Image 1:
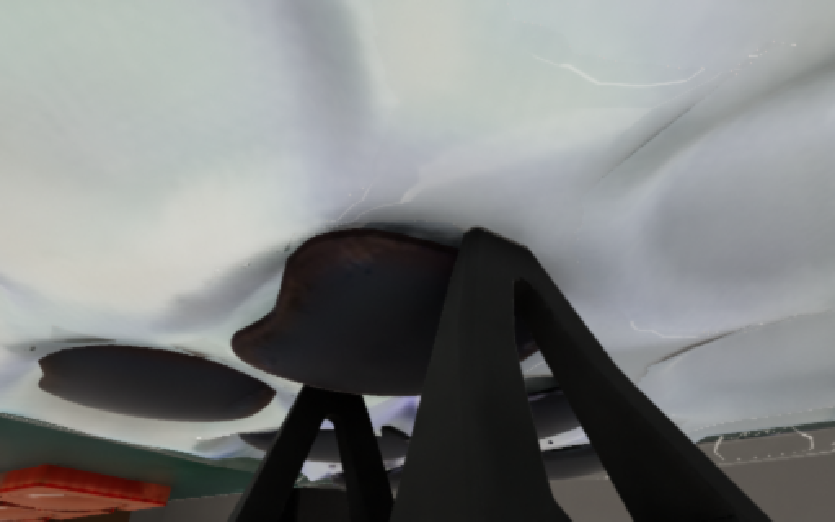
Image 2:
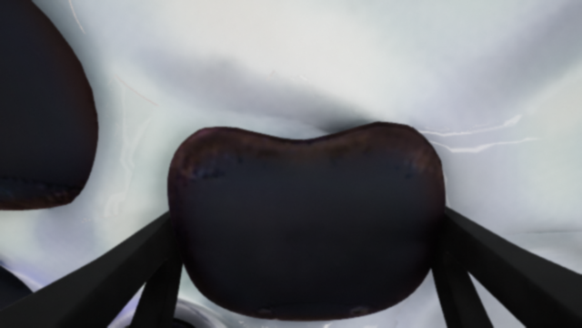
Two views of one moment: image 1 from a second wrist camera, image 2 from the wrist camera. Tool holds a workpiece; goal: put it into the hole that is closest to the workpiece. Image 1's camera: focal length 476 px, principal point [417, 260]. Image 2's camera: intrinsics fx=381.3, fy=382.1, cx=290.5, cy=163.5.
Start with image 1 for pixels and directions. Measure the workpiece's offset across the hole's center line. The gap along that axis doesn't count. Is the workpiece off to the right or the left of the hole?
It's off to the left.
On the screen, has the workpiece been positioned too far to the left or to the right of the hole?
It has been positioned too far to the left.
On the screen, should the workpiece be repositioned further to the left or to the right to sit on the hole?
It should be repositioned further to the right.
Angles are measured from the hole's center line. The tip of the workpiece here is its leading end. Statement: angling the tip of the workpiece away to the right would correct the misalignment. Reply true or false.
true
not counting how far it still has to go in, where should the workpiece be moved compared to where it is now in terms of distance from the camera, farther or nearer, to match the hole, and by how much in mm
farther, 8.9 mm
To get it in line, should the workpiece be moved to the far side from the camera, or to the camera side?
To the far side from the camera, 8.9 mm.
